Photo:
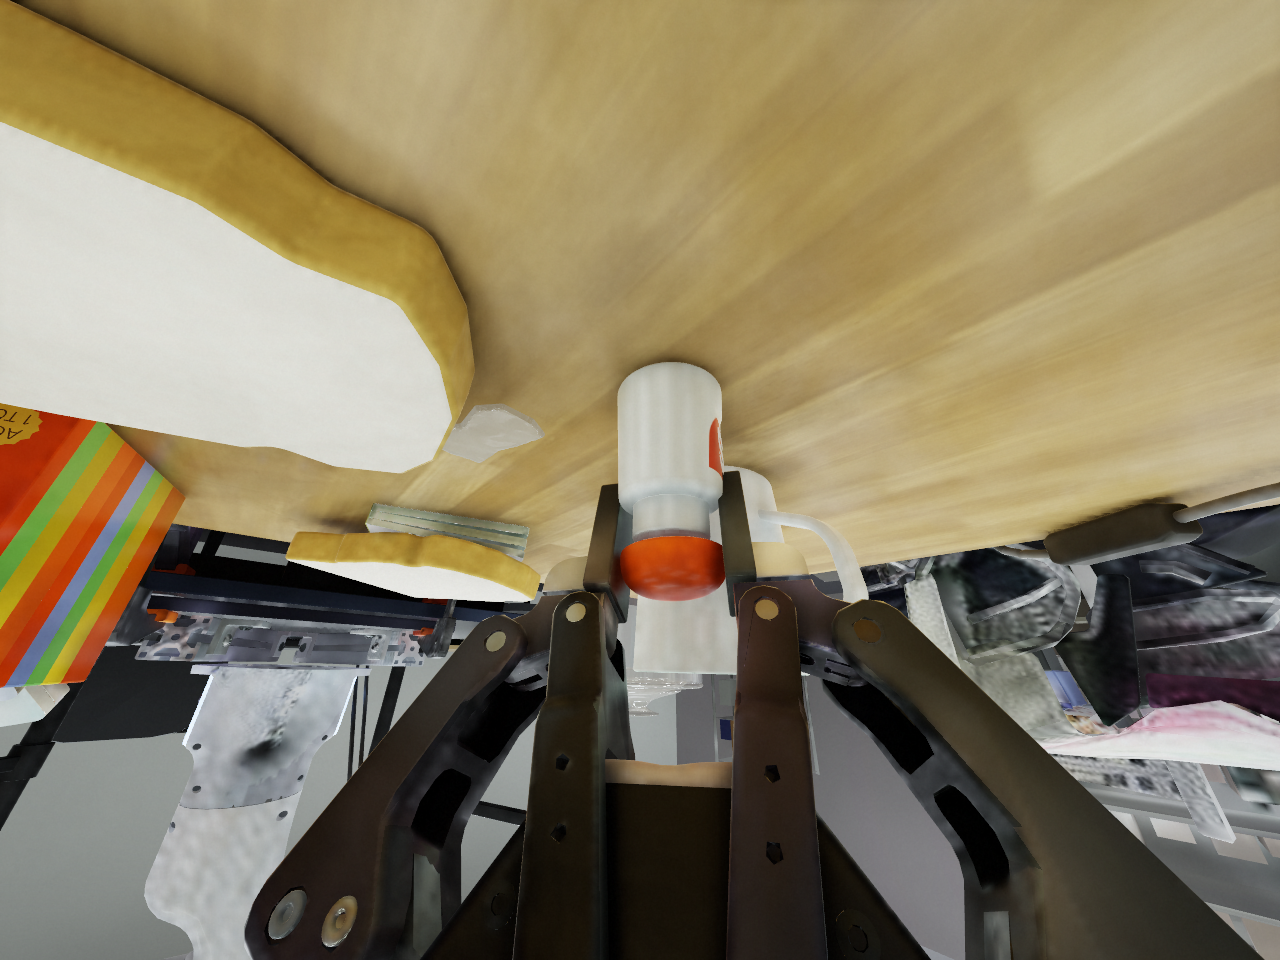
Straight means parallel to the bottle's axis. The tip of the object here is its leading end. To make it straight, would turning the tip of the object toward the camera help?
Yes
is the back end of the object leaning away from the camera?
no
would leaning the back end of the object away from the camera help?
yes
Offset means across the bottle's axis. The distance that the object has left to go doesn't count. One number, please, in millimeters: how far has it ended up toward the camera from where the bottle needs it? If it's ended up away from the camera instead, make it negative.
-2 mm
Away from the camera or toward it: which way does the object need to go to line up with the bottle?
toward
